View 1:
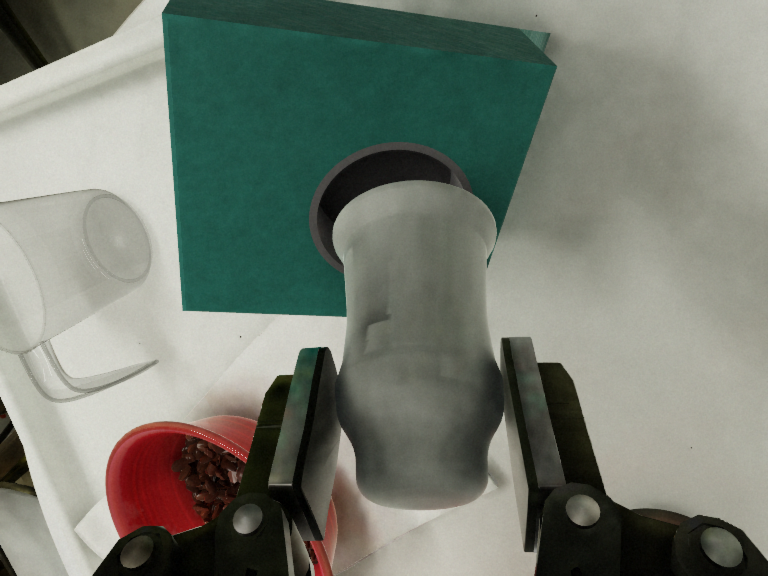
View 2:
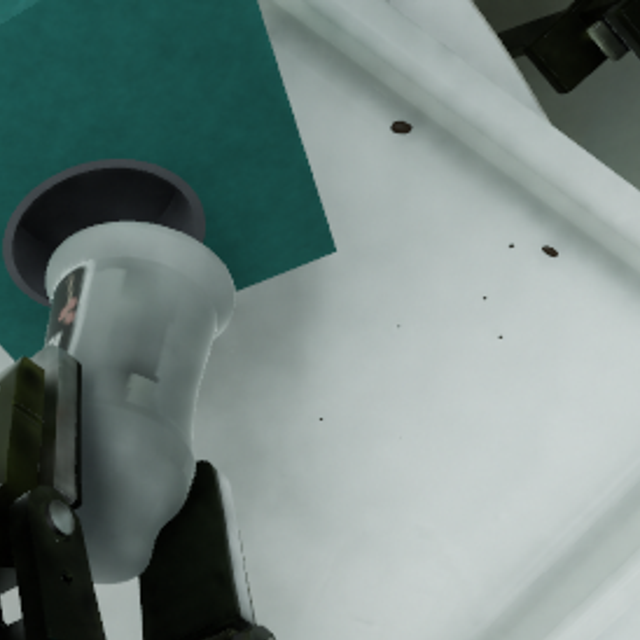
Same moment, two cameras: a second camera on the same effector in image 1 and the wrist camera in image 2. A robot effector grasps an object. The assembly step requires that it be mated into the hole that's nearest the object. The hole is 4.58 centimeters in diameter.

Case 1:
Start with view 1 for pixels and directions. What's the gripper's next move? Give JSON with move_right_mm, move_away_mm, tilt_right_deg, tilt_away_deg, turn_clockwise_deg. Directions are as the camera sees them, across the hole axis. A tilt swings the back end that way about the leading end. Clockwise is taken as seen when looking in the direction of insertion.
{"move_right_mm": -4.7, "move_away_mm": 4.4, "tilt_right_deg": 11, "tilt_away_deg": -15, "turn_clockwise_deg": 0}
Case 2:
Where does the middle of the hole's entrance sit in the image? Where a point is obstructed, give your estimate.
(392, 219)
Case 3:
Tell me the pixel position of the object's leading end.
(413, 234)
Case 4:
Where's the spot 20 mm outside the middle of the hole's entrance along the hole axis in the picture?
(402, 258)
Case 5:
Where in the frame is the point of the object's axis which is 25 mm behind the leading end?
(416, 313)
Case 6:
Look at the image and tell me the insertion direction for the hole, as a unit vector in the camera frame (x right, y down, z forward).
[-0.12, -0.64, 0.76]
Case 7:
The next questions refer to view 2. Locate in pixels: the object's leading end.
(139, 289)
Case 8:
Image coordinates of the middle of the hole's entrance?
(103, 244)
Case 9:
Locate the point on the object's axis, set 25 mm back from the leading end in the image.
(119, 374)
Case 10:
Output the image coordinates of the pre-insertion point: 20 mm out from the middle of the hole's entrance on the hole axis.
(113, 302)
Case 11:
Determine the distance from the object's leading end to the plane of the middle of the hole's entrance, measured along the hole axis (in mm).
16.6
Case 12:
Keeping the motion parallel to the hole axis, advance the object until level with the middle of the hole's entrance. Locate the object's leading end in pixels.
(129, 241)
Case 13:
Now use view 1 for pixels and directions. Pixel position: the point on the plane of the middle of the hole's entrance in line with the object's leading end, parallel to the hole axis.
(404, 203)
